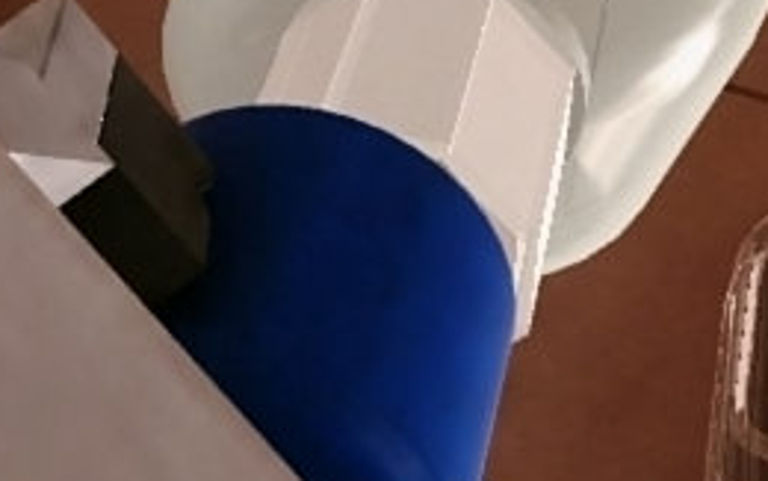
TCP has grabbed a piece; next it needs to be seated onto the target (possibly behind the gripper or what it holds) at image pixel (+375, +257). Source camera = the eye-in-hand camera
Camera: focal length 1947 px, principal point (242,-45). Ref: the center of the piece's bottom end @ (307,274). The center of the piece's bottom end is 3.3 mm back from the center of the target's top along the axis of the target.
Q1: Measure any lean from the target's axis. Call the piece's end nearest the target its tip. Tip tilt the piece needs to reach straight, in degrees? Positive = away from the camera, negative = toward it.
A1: -2°
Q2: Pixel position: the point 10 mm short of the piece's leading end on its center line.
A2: (271,372)
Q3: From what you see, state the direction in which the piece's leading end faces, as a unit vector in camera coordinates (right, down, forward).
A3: [0.26, -0.49, 0.83]
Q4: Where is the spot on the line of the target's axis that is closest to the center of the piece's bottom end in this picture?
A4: (365,288)
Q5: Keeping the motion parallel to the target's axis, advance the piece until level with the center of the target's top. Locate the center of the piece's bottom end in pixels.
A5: (318,243)
